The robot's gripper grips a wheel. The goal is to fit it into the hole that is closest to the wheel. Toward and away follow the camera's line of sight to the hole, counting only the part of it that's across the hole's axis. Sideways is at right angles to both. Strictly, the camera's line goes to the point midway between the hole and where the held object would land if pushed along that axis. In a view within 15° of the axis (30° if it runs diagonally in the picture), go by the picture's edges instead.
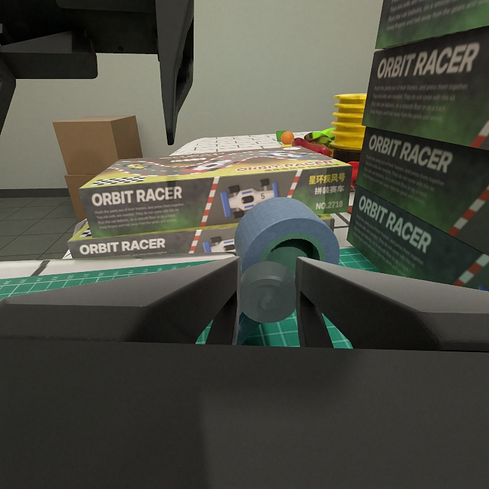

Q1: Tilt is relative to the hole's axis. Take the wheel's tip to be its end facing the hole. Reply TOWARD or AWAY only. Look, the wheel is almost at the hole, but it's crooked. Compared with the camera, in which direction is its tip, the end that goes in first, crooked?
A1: AWAY
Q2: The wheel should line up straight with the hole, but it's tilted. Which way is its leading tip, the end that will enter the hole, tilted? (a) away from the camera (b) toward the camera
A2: a
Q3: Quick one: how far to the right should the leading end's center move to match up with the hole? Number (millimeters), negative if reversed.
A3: 12.2
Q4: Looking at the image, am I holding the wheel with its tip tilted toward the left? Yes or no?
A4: No
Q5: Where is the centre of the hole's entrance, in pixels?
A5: [292, 264]
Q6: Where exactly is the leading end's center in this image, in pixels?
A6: [267, 283]
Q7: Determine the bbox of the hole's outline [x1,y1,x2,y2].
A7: [264, 238, 319, 287]
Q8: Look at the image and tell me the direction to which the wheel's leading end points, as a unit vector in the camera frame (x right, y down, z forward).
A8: [0.06, -0.45, 0.89]
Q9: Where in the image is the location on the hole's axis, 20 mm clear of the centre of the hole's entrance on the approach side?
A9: [309, 293]
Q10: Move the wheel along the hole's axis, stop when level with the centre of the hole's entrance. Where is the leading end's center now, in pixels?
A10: [262, 271]
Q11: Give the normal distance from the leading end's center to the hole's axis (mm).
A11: 12.6 mm
